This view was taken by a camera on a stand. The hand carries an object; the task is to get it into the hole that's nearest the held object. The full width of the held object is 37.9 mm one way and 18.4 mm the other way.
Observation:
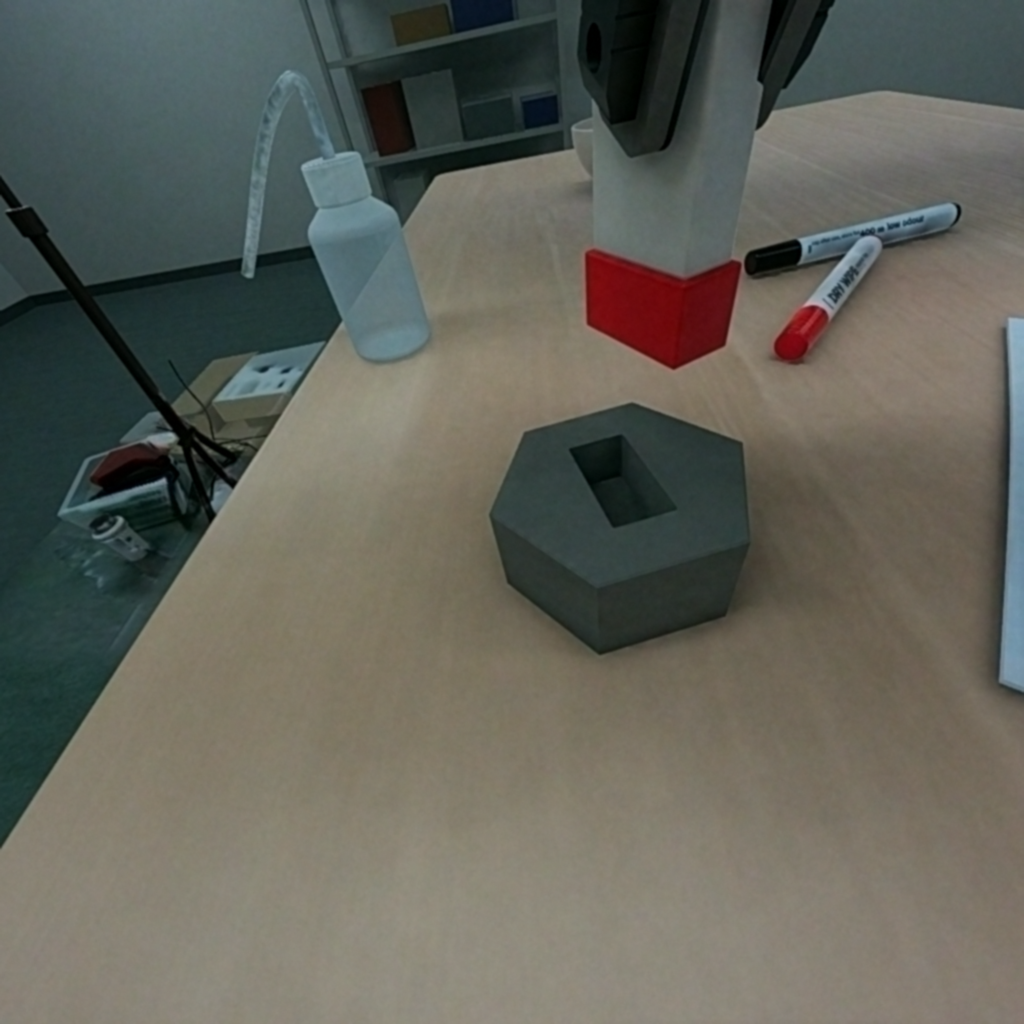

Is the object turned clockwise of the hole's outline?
No.
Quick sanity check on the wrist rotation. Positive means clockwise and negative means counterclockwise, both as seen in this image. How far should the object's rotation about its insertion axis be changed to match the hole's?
15°
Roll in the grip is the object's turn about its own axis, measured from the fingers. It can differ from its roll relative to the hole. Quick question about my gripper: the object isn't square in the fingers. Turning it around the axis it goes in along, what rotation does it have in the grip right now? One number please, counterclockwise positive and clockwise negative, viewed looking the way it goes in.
12°
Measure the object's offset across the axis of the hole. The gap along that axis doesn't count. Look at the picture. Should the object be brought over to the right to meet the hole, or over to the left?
left
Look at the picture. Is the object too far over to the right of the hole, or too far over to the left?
right
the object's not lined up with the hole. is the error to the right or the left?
to the right
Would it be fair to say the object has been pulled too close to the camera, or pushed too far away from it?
pushed
